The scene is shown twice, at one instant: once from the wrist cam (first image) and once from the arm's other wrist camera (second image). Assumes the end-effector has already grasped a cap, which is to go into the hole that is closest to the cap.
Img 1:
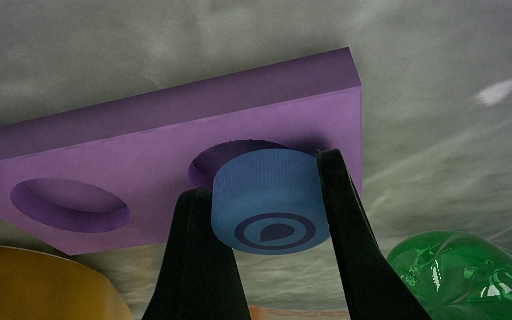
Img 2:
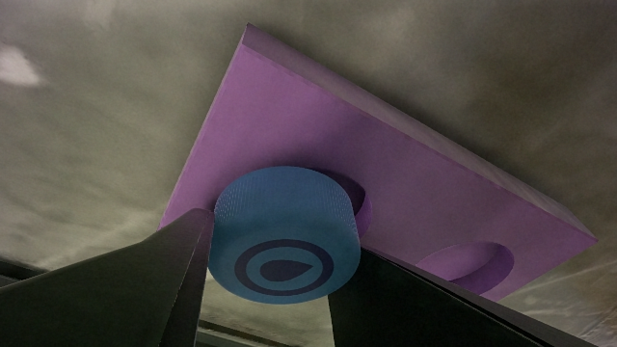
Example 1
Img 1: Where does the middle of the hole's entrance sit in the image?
[248, 179]
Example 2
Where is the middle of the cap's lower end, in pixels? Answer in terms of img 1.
[272, 187]
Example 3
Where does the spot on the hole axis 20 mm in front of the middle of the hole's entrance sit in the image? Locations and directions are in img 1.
[249, 245]
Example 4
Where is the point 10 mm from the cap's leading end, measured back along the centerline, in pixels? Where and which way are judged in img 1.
[274, 218]
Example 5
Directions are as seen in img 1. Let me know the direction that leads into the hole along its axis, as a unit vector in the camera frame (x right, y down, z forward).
[-0.02, -0.79, 0.61]
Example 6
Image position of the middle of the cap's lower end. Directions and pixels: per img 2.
[284, 219]
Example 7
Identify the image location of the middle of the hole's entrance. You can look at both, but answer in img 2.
[305, 220]
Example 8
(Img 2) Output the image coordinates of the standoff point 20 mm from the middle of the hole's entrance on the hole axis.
[310, 291]
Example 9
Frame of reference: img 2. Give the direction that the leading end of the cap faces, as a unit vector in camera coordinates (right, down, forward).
[-0.06, -0.64, 0.76]
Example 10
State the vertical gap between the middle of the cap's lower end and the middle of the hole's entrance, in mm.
3.1 mm
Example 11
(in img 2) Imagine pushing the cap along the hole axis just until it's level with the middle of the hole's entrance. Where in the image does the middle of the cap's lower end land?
[284, 210]
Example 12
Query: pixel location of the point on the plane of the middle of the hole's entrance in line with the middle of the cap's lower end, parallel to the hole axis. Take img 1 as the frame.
[271, 178]
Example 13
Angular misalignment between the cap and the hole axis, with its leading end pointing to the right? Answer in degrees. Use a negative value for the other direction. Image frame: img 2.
0
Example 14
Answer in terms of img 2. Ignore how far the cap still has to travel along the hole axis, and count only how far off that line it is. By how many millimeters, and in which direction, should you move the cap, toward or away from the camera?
4.3 mm away from the camera
